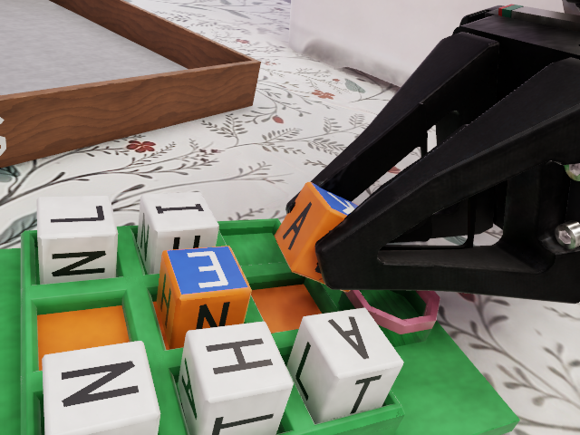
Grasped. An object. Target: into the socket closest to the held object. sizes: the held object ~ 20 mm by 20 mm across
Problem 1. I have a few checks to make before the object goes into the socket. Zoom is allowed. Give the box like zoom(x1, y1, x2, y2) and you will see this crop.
zoom(200, 180, 450, 430)
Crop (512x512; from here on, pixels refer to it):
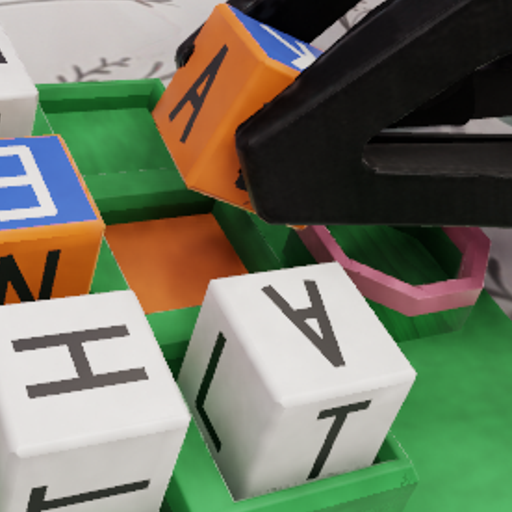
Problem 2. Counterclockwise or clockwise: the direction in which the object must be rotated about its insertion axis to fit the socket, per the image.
counterclockwise
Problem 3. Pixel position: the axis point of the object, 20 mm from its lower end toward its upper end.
(298, 54)
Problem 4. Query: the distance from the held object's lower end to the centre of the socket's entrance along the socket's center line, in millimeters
16.5 mm
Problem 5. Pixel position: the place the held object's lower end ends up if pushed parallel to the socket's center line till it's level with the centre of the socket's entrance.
(196, 260)
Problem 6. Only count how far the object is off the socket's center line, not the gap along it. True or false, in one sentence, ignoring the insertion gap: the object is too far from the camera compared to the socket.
False, it is not too far from the camera.
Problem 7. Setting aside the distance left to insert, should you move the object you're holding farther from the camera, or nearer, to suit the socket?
Farther
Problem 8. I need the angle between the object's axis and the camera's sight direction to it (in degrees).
71°
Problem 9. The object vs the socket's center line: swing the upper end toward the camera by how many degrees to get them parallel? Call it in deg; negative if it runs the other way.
17
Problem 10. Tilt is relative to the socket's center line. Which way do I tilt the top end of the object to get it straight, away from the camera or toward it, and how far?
Toward the camera, 17 degrees
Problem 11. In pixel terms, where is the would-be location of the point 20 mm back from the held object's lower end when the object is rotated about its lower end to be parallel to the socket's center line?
(261, 54)
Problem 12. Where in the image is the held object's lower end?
(223, 174)
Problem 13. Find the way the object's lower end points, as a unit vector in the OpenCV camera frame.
[-0.50, 0.83, 0.26]
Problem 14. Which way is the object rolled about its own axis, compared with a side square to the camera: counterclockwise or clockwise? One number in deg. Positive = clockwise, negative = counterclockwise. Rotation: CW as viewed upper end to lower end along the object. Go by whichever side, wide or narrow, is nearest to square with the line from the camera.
-32
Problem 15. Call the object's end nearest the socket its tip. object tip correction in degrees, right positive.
14
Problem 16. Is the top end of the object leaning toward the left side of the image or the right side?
Right side
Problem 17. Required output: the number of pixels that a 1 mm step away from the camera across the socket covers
4.4
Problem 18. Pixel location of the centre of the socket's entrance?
(185, 243)
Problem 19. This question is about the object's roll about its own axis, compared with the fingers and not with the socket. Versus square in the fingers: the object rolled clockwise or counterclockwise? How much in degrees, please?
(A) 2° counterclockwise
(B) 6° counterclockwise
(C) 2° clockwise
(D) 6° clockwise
D
